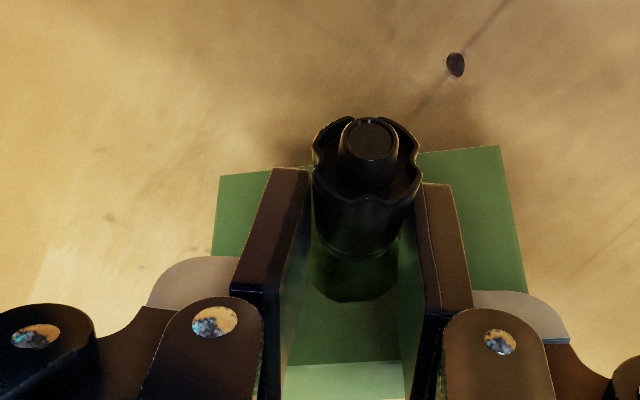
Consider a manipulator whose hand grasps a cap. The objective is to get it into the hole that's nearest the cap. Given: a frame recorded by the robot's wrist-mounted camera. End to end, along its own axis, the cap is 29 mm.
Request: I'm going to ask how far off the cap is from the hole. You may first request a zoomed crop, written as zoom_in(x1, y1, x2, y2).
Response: zoom_in(260, 100, 490, 330)
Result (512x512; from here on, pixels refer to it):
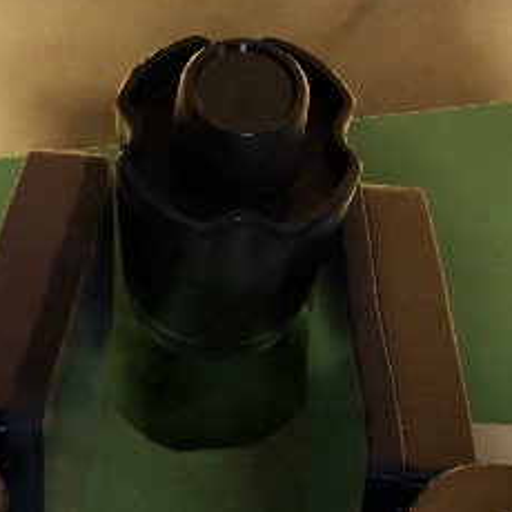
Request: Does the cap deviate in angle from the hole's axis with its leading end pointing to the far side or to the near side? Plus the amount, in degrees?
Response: 4 deg to the far side
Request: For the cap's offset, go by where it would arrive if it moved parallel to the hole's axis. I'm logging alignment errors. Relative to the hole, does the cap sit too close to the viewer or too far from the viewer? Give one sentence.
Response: It sits too close to the viewer.
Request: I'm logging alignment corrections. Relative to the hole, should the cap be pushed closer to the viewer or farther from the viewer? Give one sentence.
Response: It should be pushed farther from the viewer.
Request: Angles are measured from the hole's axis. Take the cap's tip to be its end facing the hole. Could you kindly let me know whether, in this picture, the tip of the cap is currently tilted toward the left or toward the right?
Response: The tip is tilted toward the left.
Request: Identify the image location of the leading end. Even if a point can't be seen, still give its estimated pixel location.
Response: (212, 283)
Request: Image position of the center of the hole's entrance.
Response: (210, 353)
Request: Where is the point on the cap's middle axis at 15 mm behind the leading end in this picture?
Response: (227, 190)
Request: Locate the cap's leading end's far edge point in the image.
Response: (190, 209)
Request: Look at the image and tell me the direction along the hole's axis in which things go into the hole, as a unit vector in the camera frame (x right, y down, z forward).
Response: [0.19, 0.53, 0.82]
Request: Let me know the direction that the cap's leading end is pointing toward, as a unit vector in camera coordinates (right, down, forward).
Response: [-0.03, 0.52, 0.85]
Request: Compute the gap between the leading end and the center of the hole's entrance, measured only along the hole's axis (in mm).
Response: 13.6
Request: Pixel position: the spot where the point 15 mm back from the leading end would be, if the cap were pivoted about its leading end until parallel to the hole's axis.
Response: (184, 188)
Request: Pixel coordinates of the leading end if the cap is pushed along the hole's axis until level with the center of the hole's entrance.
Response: (233, 353)
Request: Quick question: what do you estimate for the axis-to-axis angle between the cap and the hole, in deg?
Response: 13
